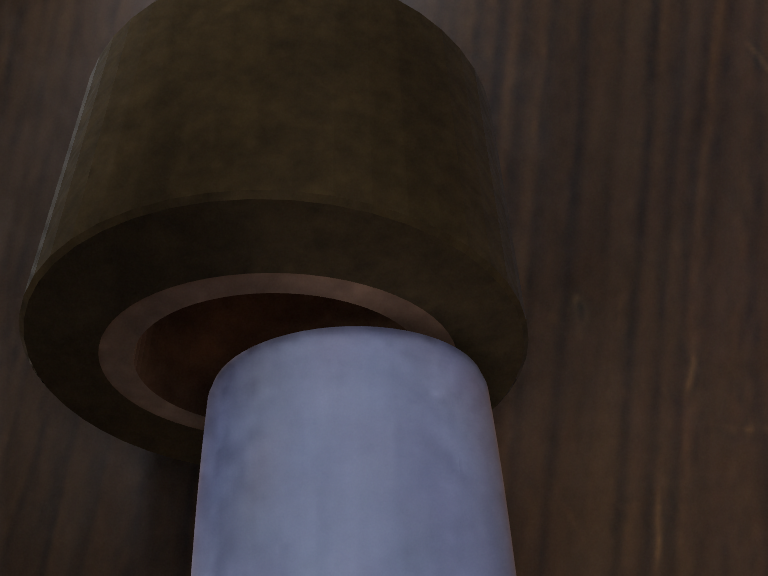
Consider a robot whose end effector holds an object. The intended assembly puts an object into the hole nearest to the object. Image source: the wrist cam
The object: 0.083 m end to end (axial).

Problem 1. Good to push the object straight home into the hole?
Not yet. Shift the object 8.6 mm to the left and 2.8 mm toward the viewer. Then push it straight in.
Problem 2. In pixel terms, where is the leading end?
(348, 391)
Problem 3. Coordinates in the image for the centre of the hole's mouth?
(281, 368)
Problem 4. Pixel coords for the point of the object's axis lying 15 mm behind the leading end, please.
(352, 501)
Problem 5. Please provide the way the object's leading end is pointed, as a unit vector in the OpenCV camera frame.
[-0.05, -0.78, 0.63]
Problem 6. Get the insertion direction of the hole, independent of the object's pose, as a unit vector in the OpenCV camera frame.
[-0.03, -0.79, 0.61]
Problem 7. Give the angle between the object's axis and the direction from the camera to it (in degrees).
58
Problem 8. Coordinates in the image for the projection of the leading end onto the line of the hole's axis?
(280, 378)
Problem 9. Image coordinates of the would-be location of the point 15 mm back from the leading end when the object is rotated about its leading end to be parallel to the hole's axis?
(349, 503)
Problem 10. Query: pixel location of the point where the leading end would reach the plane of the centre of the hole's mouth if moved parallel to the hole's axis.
(348, 381)
